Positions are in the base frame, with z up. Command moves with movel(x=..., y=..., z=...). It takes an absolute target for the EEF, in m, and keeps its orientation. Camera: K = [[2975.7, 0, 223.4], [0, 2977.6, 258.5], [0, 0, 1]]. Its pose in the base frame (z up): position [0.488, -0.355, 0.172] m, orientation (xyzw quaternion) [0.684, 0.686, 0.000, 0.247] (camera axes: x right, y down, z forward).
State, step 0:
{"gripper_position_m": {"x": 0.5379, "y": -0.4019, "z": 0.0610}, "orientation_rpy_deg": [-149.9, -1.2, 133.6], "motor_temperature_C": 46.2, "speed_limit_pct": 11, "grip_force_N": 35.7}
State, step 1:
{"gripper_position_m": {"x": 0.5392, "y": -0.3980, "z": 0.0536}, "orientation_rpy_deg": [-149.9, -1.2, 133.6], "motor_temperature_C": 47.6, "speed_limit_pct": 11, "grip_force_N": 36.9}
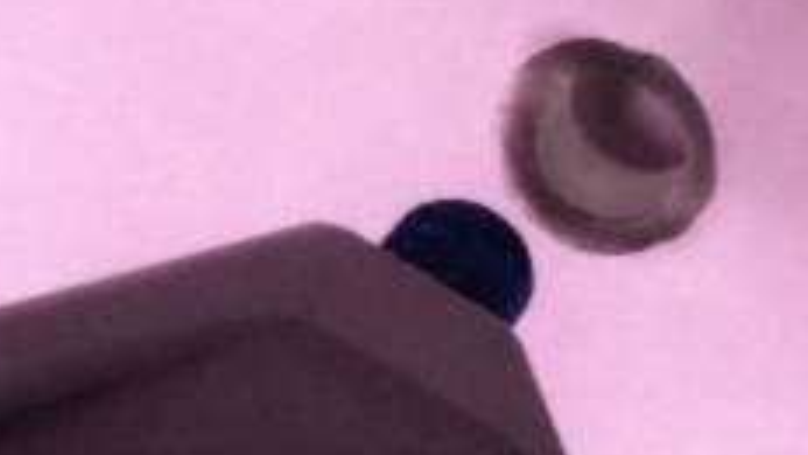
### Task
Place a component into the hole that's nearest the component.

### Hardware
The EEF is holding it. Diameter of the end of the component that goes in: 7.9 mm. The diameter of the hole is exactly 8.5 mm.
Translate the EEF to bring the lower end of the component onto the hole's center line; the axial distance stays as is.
movel(x=0.5388, y=-0.3946, z=0.0536)
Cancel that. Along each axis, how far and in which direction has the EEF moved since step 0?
{"x": 0.0013, "y": 0.0039, "z": -0.0074}
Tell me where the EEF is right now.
{"x": 0.5392, "y": -0.3980, "z": 0.0536}
